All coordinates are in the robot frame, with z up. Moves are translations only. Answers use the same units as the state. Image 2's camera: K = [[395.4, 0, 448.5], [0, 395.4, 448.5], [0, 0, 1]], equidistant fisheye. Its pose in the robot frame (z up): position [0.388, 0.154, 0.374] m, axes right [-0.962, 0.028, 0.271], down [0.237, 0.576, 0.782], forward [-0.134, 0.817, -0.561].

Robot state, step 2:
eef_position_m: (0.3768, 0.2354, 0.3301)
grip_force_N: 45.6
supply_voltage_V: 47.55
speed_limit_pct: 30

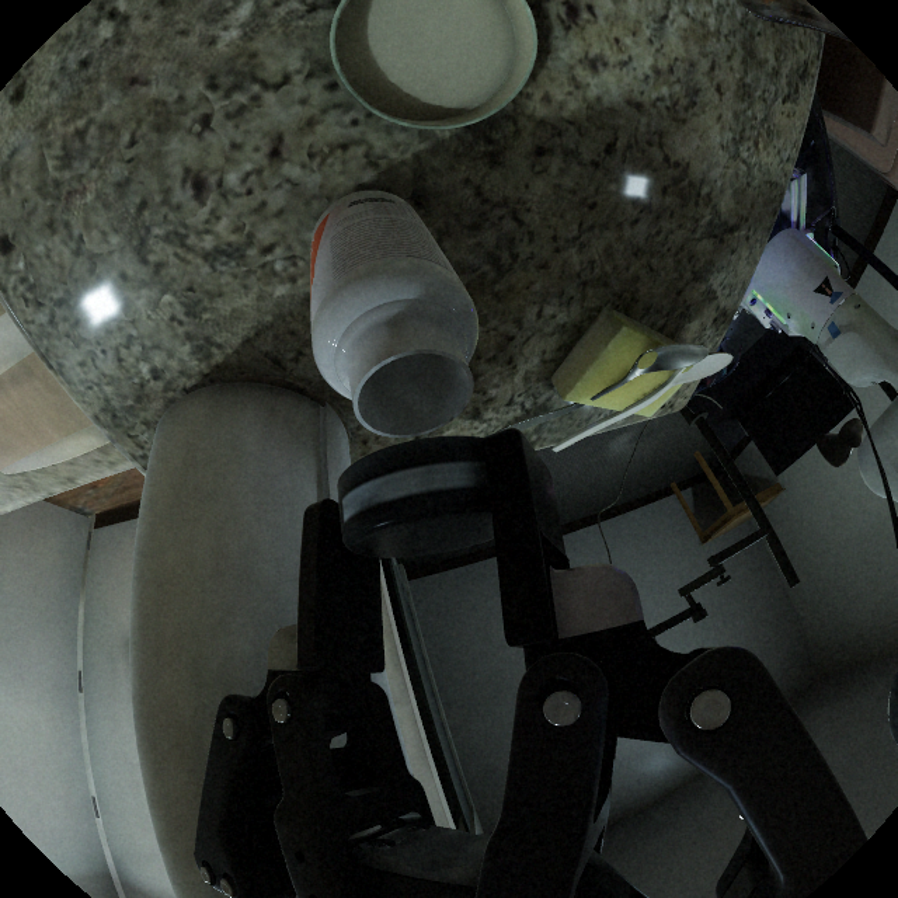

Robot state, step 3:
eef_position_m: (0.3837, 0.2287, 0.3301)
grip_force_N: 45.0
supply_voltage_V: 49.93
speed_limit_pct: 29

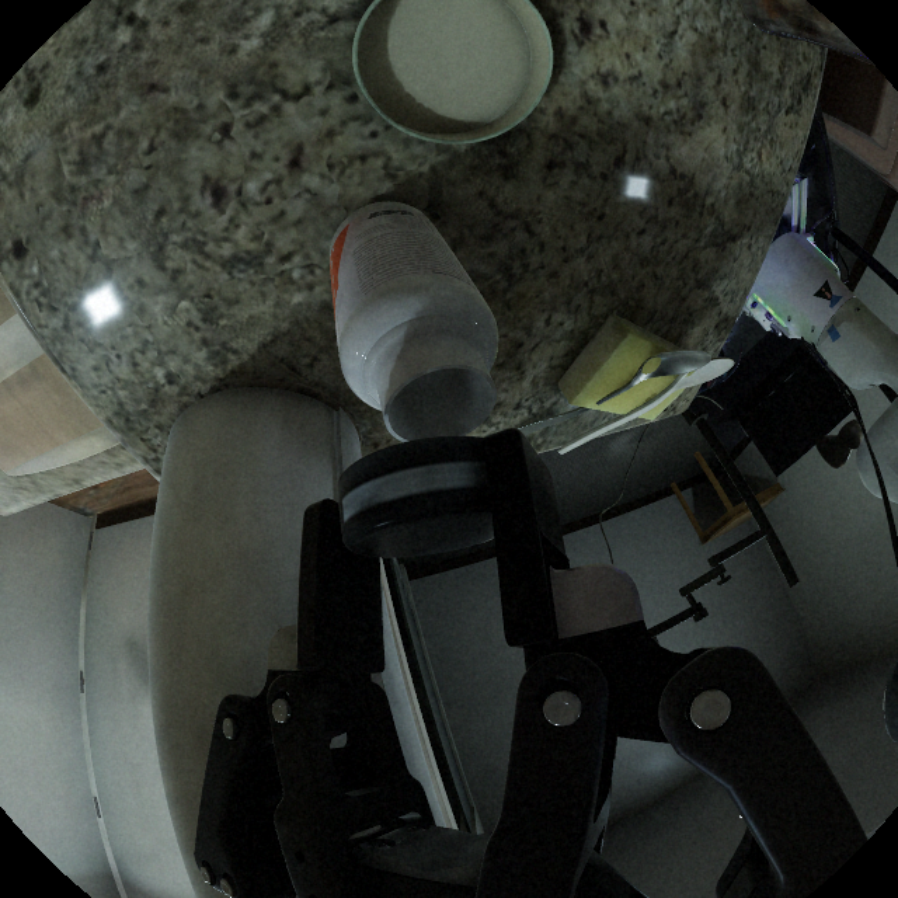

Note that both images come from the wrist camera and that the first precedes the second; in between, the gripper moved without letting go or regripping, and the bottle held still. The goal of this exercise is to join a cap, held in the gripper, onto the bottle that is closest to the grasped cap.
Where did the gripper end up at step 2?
(0.3768, 0.2354, 0.3301)
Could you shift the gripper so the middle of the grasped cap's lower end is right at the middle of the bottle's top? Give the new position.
(0.3744, 0.2335, 0.3075)
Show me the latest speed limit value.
29%
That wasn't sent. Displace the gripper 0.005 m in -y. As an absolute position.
(0.3837, 0.2237, 0.3301)
